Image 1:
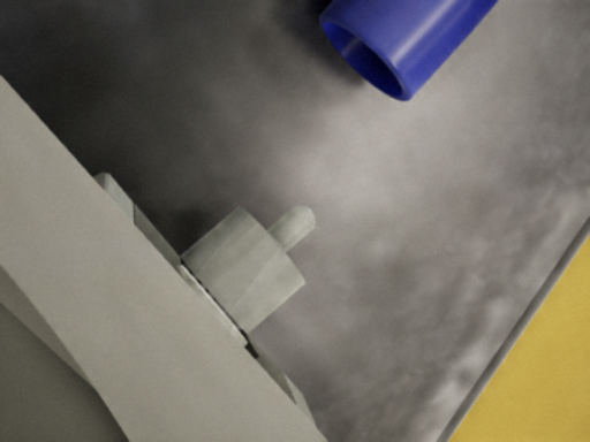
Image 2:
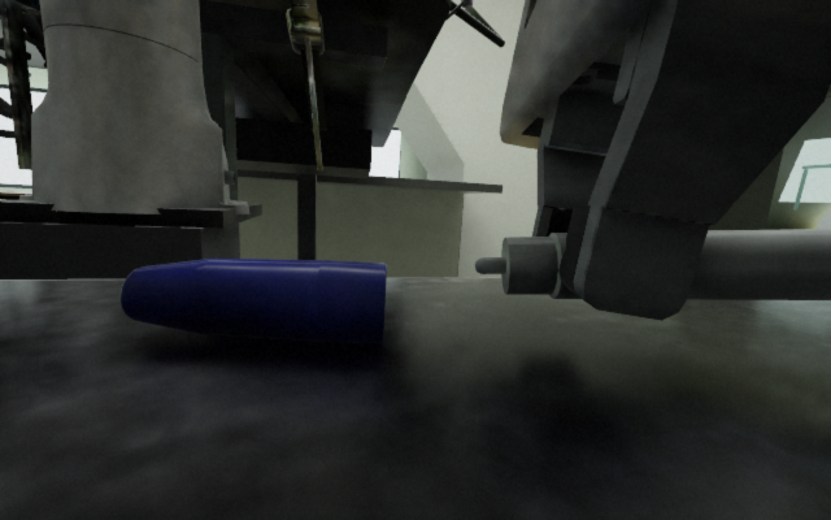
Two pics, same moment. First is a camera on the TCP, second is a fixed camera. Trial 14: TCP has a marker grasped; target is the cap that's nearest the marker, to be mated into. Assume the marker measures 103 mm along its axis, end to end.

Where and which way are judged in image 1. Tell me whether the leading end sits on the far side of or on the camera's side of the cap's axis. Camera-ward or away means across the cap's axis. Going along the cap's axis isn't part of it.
camera's side

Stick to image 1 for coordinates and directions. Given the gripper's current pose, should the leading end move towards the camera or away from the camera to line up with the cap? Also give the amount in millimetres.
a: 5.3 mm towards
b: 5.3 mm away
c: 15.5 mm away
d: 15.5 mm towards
b
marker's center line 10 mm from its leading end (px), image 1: [256, 258]
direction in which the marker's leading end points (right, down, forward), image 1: [0.75, -0.64, 0.15]
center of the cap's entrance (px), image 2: [385, 302]
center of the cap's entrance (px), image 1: [363, 60]

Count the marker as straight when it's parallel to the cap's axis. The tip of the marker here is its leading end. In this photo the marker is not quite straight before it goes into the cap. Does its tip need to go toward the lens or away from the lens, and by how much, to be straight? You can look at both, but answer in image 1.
Toward the lens, 9°

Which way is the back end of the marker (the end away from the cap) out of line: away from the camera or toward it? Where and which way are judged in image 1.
Toward it
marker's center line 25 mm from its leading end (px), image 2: [580, 265]
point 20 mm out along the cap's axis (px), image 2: [471, 306]

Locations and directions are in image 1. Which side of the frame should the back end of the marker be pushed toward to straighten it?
Right
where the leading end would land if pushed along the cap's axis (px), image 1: [415, 96]
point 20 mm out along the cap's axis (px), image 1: [271, 161]
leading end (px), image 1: [311, 211]
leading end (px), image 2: [474, 266]
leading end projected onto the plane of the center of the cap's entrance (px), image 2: [386, 261]

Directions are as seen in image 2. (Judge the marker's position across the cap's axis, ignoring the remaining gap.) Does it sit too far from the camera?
Yes.
